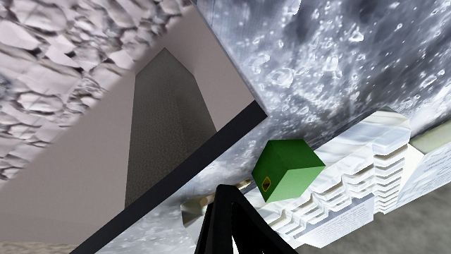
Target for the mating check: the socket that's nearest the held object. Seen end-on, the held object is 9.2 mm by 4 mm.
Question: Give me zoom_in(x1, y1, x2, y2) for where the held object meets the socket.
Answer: zoom_in(190, 120, 290, 220)
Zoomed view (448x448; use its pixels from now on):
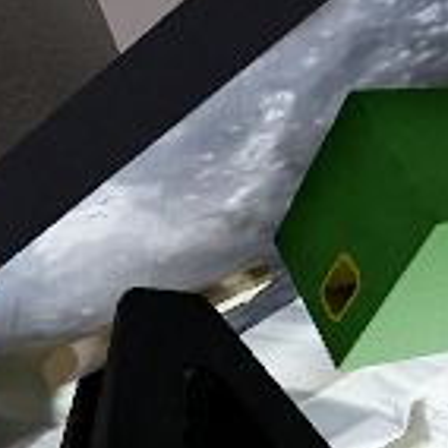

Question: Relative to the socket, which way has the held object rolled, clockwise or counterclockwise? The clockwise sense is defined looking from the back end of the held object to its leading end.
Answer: Clockwise

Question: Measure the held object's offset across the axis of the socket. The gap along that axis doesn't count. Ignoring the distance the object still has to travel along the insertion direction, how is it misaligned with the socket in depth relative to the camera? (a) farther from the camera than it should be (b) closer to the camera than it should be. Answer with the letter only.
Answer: a

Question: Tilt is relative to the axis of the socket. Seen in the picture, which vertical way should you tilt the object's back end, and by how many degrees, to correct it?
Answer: Up, 11°

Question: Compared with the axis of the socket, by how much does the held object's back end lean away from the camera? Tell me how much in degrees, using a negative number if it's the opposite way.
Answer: -20

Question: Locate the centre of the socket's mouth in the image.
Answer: [339, 287]

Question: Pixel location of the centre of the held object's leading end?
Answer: [253, 280]

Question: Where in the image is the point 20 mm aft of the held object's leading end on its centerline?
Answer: [176, 314]

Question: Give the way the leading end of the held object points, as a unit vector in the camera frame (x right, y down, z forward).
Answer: [0.70, -0.07, 0.71]

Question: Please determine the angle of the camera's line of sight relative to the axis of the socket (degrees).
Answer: 57 degrees

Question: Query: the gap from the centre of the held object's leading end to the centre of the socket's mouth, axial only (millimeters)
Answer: 14 mm

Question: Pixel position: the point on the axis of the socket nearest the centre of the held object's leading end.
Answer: [272, 296]

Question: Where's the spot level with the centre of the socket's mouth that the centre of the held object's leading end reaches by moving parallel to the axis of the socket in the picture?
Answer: [318, 272]
